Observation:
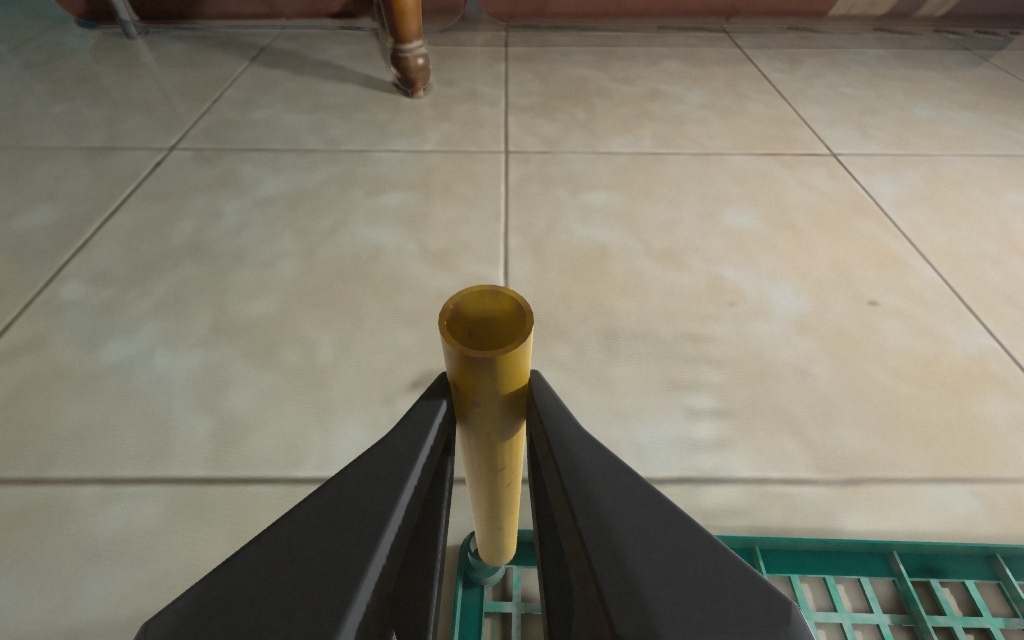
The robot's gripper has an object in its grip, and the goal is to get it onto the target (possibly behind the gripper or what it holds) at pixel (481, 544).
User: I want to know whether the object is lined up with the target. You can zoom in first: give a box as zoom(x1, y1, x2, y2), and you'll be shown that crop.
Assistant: zoom(420, 490, 520, 590)
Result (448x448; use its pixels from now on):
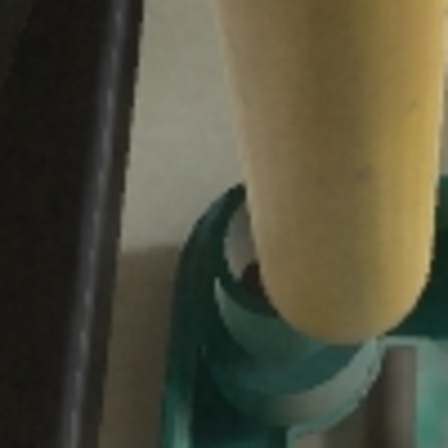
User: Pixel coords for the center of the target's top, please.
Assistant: (277, 242)
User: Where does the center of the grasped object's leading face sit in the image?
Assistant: (344, 248)
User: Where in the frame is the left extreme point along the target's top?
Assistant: (208, 242)
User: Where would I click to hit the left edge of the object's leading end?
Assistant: (258, 247)
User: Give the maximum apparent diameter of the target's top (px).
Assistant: 147 px
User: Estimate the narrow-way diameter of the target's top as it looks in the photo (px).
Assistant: 135 px
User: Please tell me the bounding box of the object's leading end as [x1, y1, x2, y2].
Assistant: [258, 157, 430, 344]
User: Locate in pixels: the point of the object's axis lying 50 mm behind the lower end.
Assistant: (338, 110)
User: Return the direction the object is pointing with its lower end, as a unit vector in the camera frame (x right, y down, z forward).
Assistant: [-0.01, 0.64, 0.76]
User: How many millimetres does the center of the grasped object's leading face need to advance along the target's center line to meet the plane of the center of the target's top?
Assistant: Can't tell exactly when looking along the axis: roughly 0 to 23 mm. A look from the side would help.
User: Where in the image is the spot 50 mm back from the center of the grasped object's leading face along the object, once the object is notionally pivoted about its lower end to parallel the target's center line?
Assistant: (336, 112)
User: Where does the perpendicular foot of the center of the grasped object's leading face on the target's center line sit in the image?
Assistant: (276, 236)
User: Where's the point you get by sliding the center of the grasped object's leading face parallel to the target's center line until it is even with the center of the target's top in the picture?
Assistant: (345, 253)
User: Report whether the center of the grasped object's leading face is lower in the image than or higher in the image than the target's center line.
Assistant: Lower
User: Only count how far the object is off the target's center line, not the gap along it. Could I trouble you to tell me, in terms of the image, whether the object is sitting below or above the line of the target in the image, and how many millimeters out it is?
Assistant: Below, 1.2 mm
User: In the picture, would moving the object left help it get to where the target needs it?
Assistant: Yes
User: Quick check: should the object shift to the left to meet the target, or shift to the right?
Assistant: It should shift to the left.
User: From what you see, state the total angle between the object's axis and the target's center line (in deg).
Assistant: 0°
